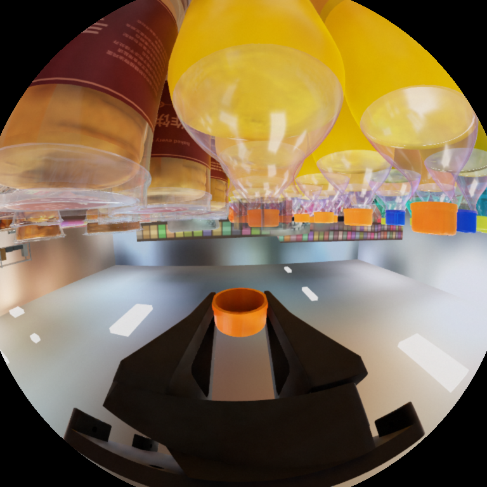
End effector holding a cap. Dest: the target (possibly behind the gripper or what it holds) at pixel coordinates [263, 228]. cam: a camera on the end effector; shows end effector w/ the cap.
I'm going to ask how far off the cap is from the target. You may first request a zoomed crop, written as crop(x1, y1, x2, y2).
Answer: crop(170, 200, 330, 360)
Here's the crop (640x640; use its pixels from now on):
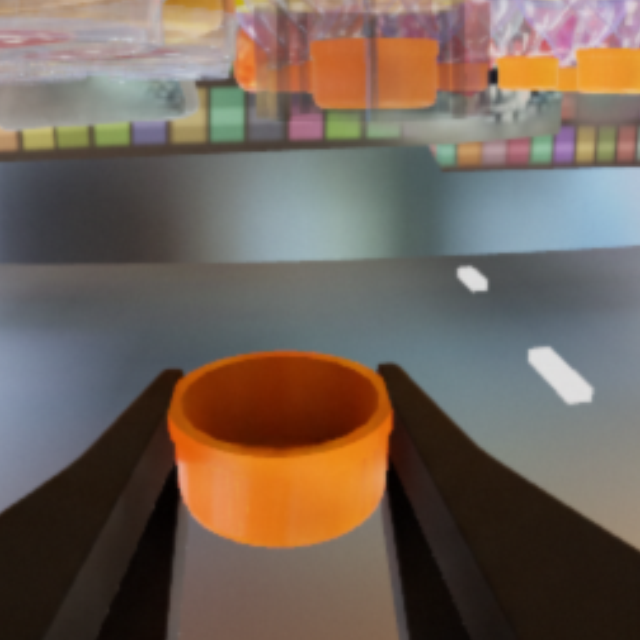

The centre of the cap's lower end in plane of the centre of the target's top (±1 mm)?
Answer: no
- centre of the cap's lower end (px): [279, 397]

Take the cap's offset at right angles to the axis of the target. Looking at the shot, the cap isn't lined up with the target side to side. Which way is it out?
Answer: Left

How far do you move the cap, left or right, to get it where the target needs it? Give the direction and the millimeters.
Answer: 12.0 mm right
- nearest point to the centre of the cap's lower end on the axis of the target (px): [372, 438]
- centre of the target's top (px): [373, 116]

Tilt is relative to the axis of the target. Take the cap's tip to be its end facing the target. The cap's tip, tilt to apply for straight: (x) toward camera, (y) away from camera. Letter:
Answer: y

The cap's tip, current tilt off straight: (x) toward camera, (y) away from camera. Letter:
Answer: x
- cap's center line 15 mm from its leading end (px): [282, 484]
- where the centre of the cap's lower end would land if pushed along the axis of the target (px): [272, 113]

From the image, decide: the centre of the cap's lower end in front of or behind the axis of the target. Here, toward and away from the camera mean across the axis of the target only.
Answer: behind
